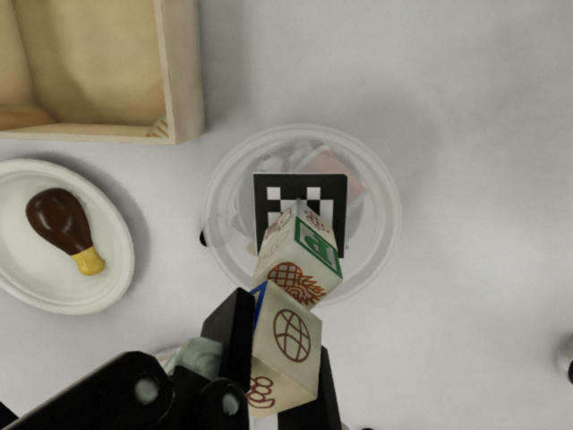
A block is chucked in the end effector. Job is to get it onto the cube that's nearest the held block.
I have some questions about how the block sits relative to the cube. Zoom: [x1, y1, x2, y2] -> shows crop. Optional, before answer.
[150, 170, 370, 390]
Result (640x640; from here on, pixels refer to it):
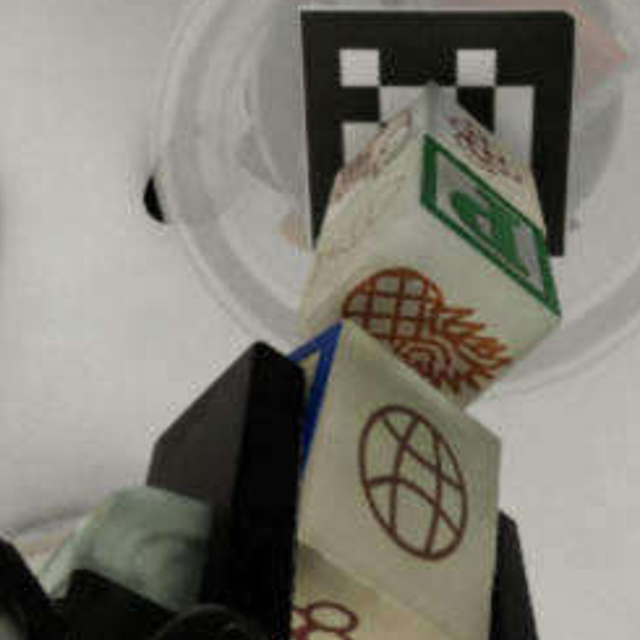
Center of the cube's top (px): (426, 327)
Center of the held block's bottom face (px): (351, 422)
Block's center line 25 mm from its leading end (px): (311, 603)
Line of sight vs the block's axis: 53°
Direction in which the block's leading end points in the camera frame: [0.14, -0.56, 0.82]
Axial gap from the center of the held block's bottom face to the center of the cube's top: 17.0 mm
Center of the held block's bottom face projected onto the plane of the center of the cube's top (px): (361, 349)
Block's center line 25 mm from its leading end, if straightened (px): (329, 571)
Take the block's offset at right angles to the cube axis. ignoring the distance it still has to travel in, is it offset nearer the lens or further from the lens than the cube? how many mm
further from the lens, 5.1 mm
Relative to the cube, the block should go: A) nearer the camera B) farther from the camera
A
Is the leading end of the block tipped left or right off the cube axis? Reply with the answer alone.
Right
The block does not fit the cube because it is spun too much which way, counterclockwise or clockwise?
clockwise
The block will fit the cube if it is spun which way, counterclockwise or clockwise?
counterclockwise
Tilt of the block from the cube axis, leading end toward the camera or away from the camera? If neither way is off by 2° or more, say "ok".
Toward
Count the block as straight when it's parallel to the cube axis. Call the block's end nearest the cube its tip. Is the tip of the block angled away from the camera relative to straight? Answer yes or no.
no
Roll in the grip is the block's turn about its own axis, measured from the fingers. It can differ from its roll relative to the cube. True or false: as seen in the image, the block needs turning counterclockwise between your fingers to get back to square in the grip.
True
